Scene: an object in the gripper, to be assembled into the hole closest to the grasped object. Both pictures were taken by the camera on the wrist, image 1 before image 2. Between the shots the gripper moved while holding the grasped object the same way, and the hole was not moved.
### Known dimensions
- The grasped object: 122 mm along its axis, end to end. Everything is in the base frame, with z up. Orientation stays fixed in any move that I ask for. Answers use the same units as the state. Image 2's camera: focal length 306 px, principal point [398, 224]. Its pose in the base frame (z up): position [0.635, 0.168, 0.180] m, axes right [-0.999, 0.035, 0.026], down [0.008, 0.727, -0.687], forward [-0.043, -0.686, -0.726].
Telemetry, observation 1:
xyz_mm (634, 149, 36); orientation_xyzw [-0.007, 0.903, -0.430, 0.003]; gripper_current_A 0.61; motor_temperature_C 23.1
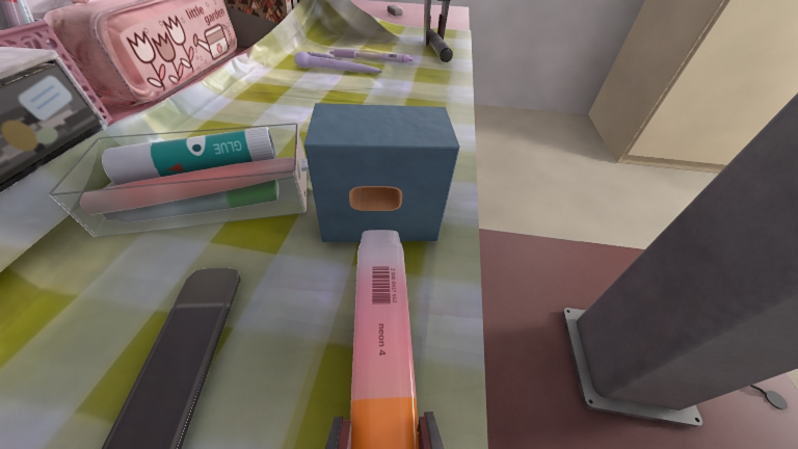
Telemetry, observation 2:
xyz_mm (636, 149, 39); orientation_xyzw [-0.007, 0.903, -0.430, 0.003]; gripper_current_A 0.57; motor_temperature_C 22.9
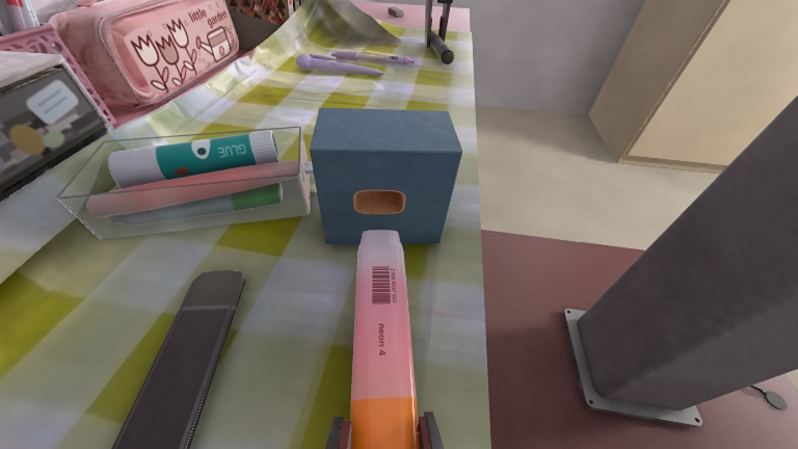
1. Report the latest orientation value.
[-0.007, 0.903, -0.430, 0.003]
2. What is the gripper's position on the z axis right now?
39 mm
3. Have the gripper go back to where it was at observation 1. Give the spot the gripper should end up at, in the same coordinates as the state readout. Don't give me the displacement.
(634, 149, 36)
